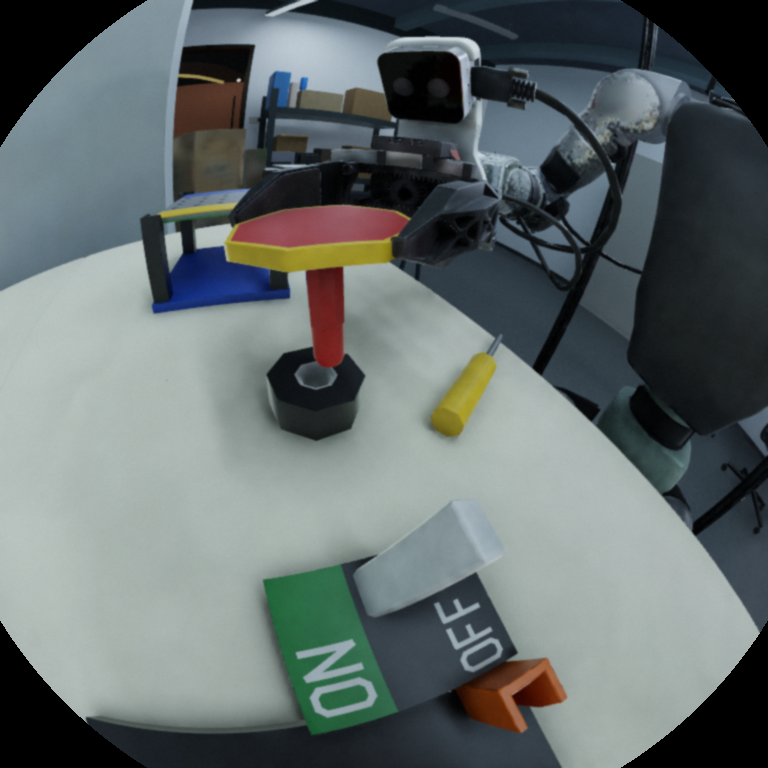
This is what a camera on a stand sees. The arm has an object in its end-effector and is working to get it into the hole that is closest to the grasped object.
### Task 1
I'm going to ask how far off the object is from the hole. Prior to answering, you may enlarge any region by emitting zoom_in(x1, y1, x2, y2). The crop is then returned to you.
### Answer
zoom_in(210, 220, 430, 440)
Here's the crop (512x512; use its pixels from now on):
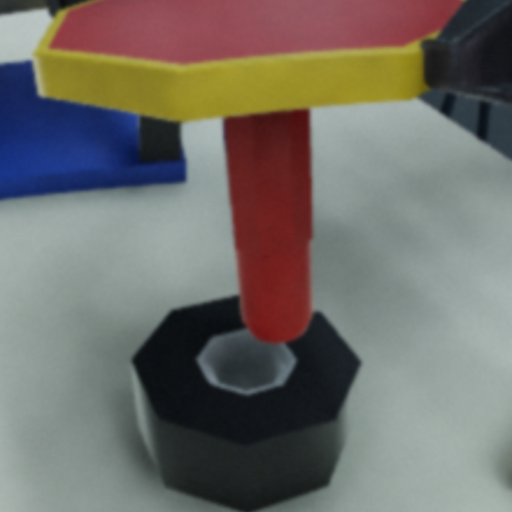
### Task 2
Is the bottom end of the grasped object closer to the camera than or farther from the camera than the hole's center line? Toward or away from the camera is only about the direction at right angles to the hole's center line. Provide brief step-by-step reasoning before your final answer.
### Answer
Leading end at (278, 325), hole at (246, 360)
Gap along the axis ≈ 14.0 mm
Pushed straight in, it lands at (274, 382)
Its miss has a component of 21.2 px closer to the camera
Scale that way ≈ 3.31 px/mm
Offset = 21.2 / 3.31 = 6.4 mm
=> Closer
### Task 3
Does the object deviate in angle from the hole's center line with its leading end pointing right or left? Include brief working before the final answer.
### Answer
Leading end at (278, 325)
50 mm back along its center line: (263, 59)
If it were straight, that would be at (301, 59)
The difference has a component of 37.8 px left
At about 6.77 px/mm, that's 37.8 / 6.77 = 5.6 mm
Its upper end leans asin(5.6 / 50) = 6° that way, so its leading end points right
=> Right
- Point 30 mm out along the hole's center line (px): (251, 231)
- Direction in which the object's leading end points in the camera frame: [-0.05, 0.74, 0.67]
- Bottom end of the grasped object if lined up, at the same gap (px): (248, 304)
